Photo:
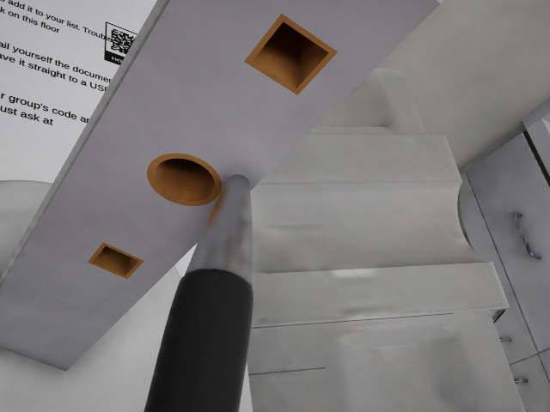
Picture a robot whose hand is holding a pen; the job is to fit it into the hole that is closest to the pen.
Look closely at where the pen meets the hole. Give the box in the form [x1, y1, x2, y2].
[120, 40, 410, 330]
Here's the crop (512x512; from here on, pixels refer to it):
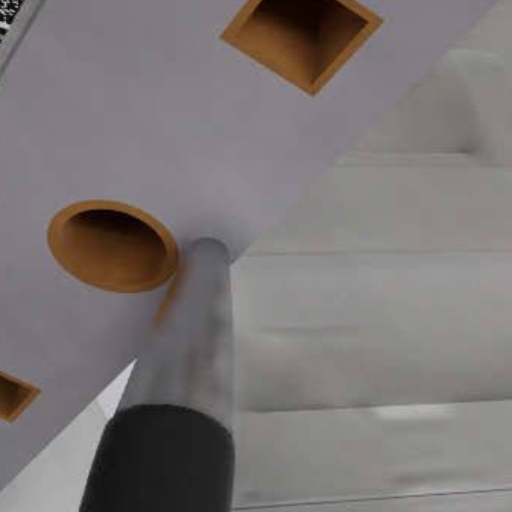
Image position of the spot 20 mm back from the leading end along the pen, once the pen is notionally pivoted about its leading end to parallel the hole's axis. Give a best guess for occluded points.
(167, 447)
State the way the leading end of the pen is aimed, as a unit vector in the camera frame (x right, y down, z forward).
[0.12, -0.79, 0.60]
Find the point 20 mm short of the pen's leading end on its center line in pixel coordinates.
(166, 457)
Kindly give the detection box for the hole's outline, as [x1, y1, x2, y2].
[59, 209, 167, 285]
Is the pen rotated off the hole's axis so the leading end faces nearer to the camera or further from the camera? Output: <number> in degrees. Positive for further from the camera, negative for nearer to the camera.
-4
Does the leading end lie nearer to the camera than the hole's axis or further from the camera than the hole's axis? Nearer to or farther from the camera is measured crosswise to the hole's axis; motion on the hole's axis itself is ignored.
nearer
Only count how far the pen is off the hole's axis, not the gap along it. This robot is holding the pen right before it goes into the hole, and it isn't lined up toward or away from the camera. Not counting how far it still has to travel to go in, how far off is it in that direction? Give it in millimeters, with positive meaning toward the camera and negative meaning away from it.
+4 mm
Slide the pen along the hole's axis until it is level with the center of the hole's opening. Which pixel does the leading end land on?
(211, 238)
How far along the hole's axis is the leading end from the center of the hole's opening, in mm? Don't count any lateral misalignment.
1 mm
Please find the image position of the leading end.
(209, 250)
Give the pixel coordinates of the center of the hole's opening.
(113, 248)
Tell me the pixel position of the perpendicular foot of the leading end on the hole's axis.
(109, 260)
